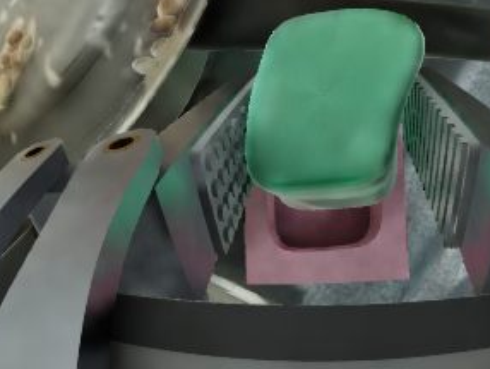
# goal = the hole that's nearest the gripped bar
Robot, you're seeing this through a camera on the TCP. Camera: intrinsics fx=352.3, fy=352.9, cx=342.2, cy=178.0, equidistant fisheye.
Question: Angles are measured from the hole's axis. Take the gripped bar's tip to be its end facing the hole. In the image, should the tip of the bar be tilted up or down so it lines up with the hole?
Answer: down

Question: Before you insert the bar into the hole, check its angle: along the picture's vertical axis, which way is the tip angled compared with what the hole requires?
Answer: Up

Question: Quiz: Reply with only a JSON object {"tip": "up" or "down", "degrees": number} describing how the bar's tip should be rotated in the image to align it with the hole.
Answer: {"tip": "down", "degrees": 2}

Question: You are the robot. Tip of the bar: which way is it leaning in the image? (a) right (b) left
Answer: a

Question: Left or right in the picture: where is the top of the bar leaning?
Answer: Left

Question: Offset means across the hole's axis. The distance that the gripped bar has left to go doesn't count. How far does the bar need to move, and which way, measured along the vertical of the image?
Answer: 12.5 mm toward the bottom

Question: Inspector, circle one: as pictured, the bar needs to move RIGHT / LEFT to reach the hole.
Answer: Left

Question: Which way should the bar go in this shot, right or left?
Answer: It should go left.

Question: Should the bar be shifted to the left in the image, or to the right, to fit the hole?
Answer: It should be shifted to the left.
